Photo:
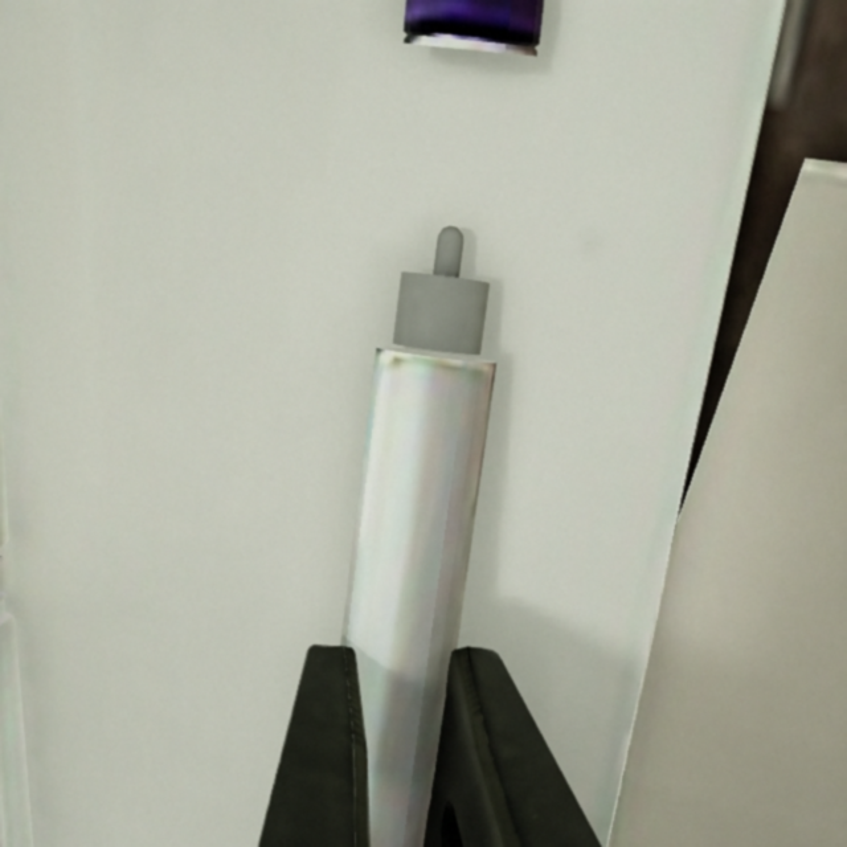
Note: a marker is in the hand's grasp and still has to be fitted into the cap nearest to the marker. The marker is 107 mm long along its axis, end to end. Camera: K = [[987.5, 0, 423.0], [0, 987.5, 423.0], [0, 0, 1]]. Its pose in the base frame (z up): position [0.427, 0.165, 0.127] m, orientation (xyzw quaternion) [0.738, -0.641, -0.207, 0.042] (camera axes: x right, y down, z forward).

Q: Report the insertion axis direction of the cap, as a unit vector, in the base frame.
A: [1.00, 0.00, 0.00]
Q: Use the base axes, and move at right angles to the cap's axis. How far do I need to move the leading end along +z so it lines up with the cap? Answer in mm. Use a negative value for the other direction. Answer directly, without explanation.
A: 2.4
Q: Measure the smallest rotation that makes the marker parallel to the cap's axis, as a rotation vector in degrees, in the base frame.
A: [0, -15, -2]
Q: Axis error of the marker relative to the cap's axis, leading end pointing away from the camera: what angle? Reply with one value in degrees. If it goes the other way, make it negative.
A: 15
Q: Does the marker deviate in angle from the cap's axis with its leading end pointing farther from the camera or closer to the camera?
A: farther
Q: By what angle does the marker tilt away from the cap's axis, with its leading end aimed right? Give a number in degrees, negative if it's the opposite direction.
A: 1
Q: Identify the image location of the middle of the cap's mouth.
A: (469, 49)
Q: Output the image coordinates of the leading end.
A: (452, 225)
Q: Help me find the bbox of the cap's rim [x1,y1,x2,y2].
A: [414, 44, 526, 55]
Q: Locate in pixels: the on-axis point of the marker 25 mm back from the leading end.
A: (421, 463)
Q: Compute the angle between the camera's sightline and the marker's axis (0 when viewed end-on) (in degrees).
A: 85
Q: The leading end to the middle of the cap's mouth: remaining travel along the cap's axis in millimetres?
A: 17.1 mm
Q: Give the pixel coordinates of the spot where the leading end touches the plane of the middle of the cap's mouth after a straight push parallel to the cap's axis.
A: (470, 49)
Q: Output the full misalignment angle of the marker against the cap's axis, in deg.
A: 15
